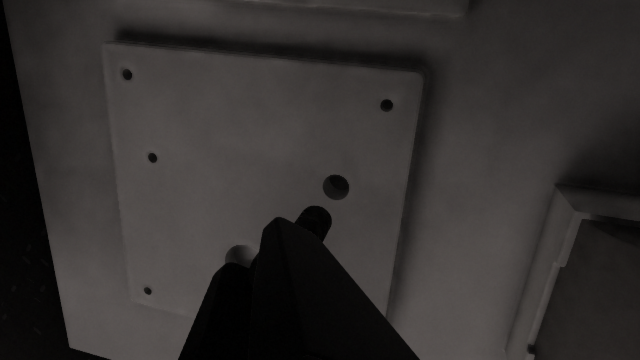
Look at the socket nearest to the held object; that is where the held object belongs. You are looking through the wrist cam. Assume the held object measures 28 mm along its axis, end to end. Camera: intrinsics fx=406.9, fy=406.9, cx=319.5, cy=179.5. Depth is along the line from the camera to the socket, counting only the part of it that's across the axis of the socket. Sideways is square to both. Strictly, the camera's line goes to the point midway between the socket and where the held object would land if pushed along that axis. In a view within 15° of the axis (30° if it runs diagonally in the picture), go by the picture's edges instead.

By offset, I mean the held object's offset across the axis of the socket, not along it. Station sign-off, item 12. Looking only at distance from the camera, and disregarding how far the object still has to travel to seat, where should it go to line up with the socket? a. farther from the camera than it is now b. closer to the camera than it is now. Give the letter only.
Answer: a
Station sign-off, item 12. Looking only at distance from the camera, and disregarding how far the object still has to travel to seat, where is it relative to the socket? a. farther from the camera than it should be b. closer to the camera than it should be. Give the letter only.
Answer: b
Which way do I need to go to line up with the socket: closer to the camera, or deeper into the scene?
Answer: Deeper into the scene.
